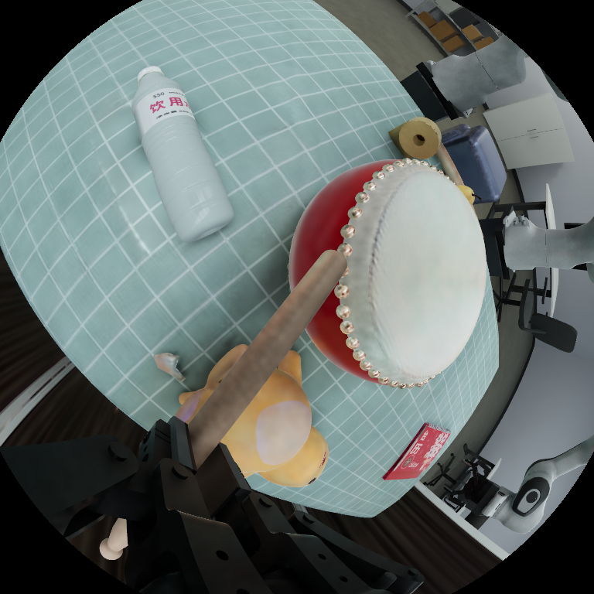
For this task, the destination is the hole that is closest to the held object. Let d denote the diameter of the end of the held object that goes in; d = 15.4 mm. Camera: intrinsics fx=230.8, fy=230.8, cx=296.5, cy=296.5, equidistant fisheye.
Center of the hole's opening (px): (418,140)
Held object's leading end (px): (337,257)
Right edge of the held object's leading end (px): (348,262)
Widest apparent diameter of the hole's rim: 13 px
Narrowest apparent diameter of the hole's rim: 11 px
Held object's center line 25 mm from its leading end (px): (312,291)
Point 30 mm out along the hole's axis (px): (415,145)
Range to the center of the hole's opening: 36.0 cm
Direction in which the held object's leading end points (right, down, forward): [0.57, -0.74, 0.36]
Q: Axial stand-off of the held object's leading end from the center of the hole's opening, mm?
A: Can't tell exactly at this size: roughly 251 to 288 mm. A closer look would settle it.
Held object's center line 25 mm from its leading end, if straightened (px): (313,290)
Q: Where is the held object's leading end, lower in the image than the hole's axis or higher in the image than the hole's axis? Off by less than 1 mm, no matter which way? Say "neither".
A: Higher
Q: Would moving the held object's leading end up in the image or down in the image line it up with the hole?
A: Down
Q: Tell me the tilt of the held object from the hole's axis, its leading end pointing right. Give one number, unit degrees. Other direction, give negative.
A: 1
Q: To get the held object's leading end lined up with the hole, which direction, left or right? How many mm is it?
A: 3.1 mm left
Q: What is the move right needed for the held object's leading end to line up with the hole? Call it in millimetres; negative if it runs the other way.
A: -3.1
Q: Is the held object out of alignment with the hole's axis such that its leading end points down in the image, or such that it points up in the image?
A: Up
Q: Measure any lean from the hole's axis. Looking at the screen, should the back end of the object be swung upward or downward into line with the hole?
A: upward
